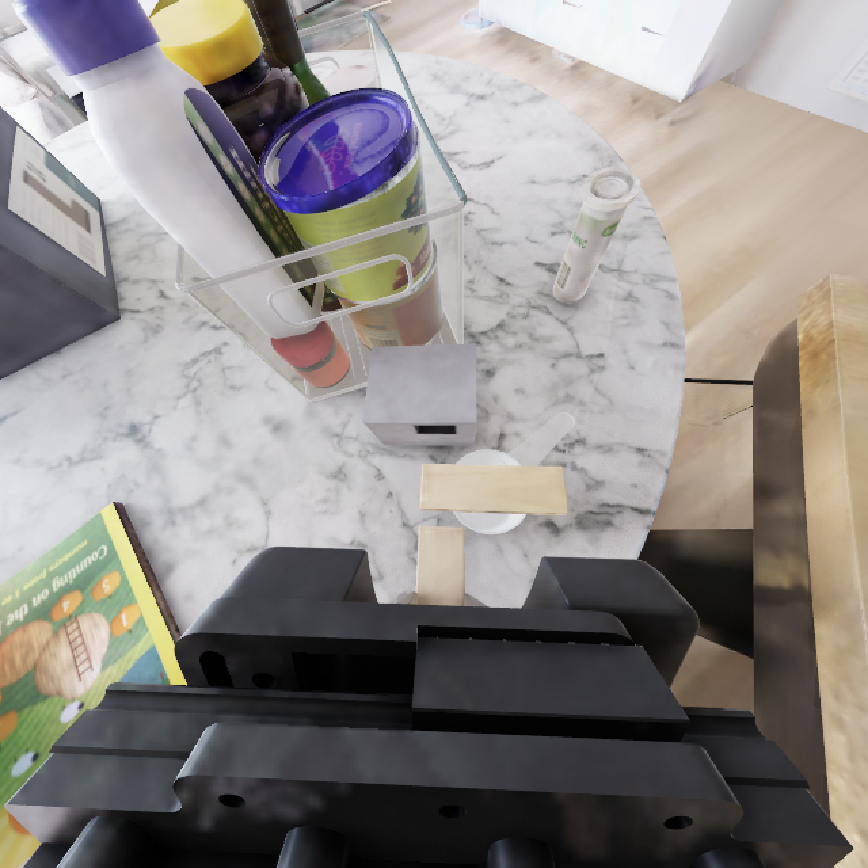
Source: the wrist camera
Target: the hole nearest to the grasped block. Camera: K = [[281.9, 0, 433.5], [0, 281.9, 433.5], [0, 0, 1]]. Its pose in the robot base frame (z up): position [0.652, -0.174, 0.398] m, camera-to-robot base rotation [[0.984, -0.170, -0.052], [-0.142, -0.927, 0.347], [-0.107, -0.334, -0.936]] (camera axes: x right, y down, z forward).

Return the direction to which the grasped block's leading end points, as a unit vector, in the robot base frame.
[0.17, 0.98, -0.02]
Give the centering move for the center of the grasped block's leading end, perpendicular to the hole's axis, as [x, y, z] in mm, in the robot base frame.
[-6.9, 1.3, -13.1]
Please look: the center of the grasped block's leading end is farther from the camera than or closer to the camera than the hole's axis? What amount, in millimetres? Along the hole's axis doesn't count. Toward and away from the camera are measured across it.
Unclear from this view: somewhere between 22.0 mm closer and 10.0 mm closer. A closer look or another angle would help.
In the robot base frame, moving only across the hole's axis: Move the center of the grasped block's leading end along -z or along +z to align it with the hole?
-z
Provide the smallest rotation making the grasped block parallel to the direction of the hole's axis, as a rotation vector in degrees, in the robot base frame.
[1, 0, -1]
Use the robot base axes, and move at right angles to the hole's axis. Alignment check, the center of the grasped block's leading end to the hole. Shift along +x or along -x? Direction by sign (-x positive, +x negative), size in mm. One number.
6.9
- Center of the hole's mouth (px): (435, 429)
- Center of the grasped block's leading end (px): (441, 527)
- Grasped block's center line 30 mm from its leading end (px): (440, 587)
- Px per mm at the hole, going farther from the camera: 0.5
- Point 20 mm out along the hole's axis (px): (434, 458)
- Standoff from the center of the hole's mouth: 63.2 mm
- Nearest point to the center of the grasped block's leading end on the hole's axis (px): (431, 527)
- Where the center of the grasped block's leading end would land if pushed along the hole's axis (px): (444, 422)
